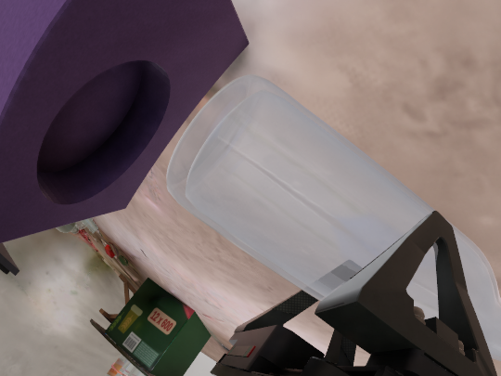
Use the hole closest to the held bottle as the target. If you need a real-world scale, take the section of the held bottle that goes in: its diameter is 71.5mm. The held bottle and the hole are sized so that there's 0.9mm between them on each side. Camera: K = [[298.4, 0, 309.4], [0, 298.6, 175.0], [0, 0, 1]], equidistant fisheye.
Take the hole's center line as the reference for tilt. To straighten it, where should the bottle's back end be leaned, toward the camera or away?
It should be leaned toward the camera.
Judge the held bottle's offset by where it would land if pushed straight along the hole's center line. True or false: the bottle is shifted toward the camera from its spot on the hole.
False
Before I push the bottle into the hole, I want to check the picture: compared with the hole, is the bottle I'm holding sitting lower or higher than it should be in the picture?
higher
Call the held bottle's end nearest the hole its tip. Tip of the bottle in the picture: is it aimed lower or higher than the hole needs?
lower
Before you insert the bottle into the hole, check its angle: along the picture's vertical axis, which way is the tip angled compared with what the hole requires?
Down
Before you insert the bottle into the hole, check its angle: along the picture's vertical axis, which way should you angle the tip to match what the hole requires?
Up
